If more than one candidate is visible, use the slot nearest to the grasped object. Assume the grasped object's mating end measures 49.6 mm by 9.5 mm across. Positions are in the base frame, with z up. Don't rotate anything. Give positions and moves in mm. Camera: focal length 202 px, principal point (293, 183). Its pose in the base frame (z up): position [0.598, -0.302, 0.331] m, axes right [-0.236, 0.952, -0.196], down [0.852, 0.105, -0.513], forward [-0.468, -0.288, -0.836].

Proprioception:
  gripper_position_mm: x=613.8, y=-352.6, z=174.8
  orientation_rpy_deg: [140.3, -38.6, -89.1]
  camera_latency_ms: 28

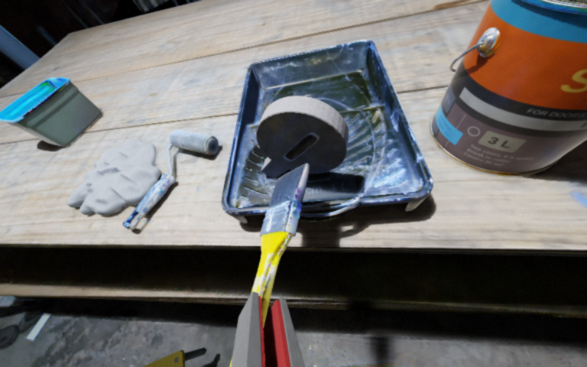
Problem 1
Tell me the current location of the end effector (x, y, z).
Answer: x=613.8, y=-352.6, z=174.8
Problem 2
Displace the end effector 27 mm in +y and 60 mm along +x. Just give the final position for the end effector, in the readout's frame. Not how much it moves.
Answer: x=673.8, y=-325.6, z=174.8
